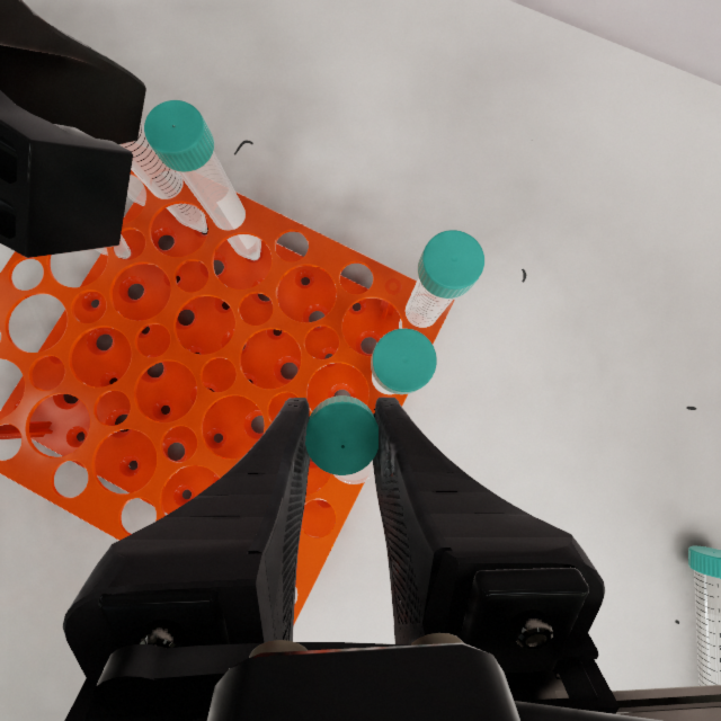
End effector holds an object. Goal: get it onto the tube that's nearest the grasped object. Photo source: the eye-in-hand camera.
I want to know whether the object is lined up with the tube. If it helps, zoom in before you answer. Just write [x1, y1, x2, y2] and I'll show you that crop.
[230, 360, 430, 560]
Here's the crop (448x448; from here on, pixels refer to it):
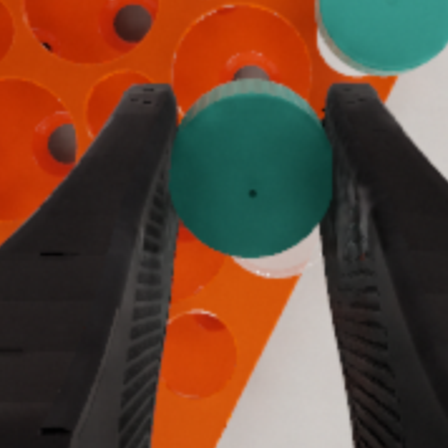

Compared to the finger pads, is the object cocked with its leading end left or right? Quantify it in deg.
0°

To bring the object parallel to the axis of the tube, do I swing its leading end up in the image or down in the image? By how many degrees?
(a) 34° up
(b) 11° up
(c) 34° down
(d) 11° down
d

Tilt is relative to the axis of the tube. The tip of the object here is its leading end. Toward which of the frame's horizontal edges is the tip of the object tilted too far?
Toward the top edge

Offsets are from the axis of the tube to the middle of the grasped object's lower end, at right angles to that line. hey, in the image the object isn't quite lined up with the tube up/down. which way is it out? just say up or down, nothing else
up

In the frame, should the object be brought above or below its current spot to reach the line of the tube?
Below

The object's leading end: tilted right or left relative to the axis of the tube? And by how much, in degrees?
Left, 4°

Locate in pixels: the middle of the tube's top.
(276, 216)

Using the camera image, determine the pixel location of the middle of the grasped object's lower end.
(250, 157)

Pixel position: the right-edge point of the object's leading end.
(329, 156)

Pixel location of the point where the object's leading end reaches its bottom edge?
(249, 235)

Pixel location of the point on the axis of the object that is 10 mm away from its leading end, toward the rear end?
(252, 176)

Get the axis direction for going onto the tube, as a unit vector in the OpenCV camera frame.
[-0.01, 0.14, 0.99]

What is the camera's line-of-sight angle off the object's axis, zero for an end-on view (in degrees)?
14°

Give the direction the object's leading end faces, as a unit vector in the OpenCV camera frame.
[-0.07, -0.06, 1.00]

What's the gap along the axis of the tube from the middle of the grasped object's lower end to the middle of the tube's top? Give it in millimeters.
Can't tell exactly when looking along the axis: probably 1 to 15 mm. A look from the side would settle it.

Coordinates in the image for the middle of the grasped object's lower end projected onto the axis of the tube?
(276, 220)

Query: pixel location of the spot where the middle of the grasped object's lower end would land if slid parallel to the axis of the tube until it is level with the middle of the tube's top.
(252, 155)
